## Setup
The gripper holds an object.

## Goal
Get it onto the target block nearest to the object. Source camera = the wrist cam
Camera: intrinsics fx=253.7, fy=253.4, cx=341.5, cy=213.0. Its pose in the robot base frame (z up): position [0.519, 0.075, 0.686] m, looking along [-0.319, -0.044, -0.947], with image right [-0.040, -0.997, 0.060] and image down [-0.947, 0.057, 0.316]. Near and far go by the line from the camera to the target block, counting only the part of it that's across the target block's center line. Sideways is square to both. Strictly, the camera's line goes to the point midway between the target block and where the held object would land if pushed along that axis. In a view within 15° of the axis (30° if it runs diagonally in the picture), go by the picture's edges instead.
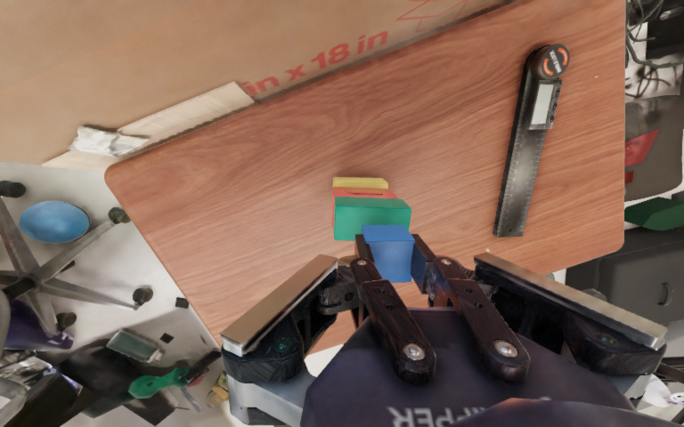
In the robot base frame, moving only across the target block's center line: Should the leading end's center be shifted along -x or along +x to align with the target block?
+x
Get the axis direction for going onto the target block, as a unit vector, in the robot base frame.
[0.00, 0.00, -1.00]
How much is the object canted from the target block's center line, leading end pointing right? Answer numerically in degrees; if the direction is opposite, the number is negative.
1
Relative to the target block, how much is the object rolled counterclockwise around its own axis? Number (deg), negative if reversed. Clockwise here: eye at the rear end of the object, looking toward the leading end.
3
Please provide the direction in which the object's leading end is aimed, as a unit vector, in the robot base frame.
[-0.03, -0.03, -1.00]
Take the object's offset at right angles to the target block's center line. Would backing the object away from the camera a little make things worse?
Yes
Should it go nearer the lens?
Yes
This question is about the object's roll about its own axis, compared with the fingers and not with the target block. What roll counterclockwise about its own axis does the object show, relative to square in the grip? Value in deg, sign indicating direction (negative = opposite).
0
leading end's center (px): (381, 243)
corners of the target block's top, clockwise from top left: (335, 205), (412, 208), (407, 242), (333, 240)
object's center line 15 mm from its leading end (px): (385, 252)
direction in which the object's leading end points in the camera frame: [-0.03, -0.29, 0.96]
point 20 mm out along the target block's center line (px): (377, 234)
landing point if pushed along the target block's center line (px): (376, 233)
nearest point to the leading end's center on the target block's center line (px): (377, 234)
